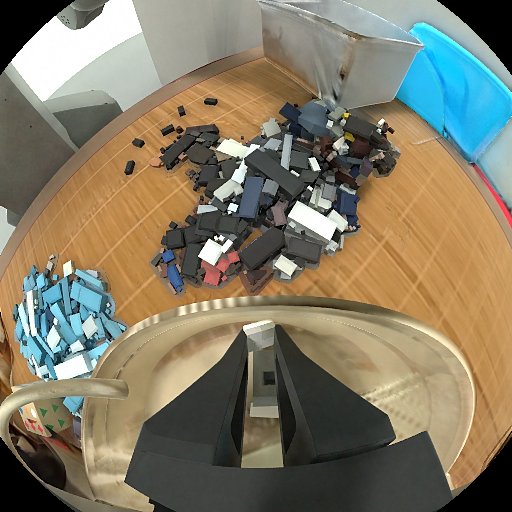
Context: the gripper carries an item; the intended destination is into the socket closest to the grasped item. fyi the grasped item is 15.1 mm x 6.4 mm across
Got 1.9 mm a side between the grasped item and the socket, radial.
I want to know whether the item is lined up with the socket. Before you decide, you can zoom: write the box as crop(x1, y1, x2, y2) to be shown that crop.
crop(220, 290, 330, 400)
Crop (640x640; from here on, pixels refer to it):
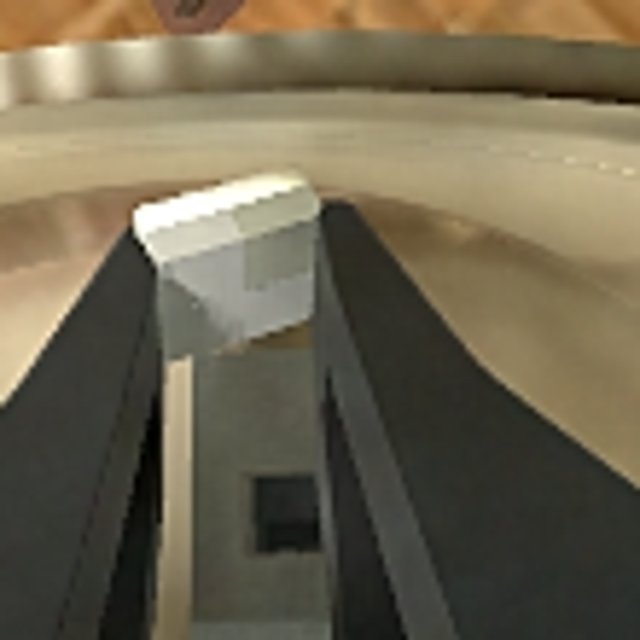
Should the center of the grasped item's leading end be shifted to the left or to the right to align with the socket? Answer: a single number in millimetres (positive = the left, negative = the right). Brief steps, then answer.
Leading end at (230, 315), socket at (342, 509)
Gap along the axis ≈ 28.3 mm
Pushed straight in, it lands at (230, 492)
Its miss has a component of 113.1 px to the left
Scale that way ≈ 9.44 px/mm
Offset = 113.1 / 9.44 = 12.0 mm
So: -12.0
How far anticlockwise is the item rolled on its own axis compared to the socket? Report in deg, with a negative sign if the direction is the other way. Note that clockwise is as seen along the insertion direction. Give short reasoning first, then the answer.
Across its leading end, its midline runs from (153, 338) to (305, 291)
Matched to the socket, that would run from (148, 316) to (312, 313)
So it's rolled about 20° anticlockwise
So: 20
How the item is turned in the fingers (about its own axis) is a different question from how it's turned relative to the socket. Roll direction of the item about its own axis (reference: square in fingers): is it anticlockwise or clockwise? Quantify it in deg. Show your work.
Across its leading end, its midline runs from (153, 338) to (305, 291)
Square in the fingers, that would run from (148, 315) to (312, 313)
So it's rolled about 20° anticlockwise
So: anticlockwise, 20°
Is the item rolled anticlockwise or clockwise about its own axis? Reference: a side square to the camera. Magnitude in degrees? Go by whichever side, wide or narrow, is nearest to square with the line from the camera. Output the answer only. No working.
anticlockwise, 20°
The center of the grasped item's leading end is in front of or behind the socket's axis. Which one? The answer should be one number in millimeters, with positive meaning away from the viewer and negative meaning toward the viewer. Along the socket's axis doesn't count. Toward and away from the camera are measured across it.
1.9
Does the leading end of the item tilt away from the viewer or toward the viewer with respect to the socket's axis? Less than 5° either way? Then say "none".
away
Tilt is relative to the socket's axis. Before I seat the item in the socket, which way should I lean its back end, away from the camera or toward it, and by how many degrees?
Away from the camera, by 9 degrees.
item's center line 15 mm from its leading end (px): (229, 213)
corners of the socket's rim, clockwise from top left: (251, 476), (425, 468), (437, 542), (254, 551)
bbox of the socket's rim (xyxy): [251, 468, 437, 551]
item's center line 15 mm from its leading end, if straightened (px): (230, 194)
